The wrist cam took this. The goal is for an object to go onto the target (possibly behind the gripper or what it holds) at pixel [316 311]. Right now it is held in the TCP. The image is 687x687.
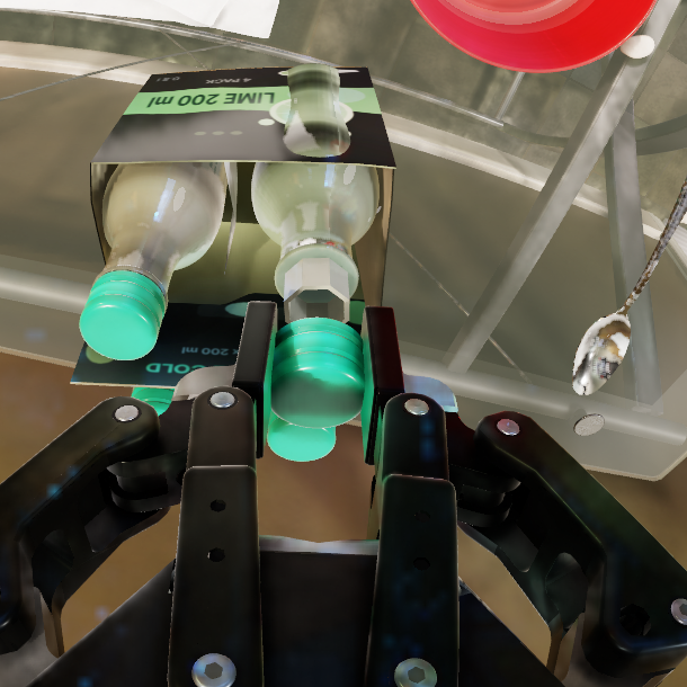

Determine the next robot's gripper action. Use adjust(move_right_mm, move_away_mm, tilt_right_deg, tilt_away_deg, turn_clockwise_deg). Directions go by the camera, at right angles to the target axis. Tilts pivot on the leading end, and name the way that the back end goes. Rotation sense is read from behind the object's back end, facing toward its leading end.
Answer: adjust(-0.1, 4.3, 0, -2, 0)
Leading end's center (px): [317, 351]
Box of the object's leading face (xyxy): [268, 316, 365, 382]
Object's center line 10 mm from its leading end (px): [317, 380]
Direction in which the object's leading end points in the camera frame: [0.05, -0.76, 0.65]
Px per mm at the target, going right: 3.4
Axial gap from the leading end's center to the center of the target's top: 20.8 mm
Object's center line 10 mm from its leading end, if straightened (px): [317, 379]
